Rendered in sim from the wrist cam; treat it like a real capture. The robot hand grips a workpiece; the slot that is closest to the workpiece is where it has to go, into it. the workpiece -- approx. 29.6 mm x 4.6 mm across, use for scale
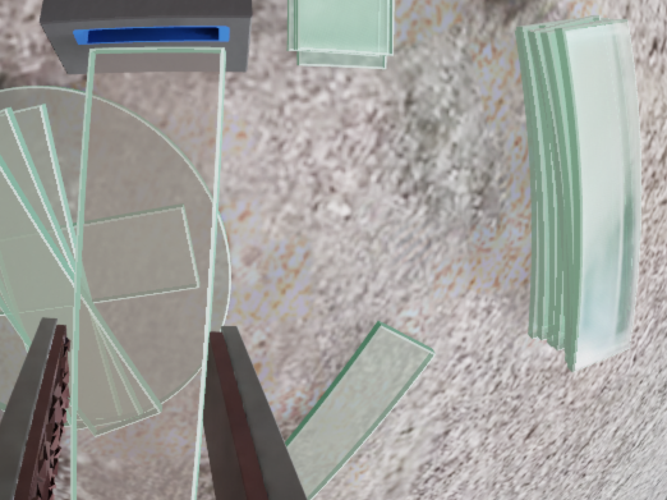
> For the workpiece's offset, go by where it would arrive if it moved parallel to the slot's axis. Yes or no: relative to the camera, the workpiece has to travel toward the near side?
No

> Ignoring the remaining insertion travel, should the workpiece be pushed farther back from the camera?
Yes.

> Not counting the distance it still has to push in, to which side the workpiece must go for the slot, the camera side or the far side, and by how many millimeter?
To the far side, 1.9 mm.

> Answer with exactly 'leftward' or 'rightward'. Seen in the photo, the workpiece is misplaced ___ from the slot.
rightward

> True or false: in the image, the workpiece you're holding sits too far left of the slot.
False

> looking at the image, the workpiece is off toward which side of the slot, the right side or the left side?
the right side

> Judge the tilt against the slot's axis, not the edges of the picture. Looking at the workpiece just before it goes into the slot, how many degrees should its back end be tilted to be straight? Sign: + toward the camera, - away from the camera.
+14°

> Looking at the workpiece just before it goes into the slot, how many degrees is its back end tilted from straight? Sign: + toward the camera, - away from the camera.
-14°

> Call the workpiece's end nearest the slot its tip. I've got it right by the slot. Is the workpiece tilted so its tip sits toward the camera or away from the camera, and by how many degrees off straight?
Tip toward the camera, 14°
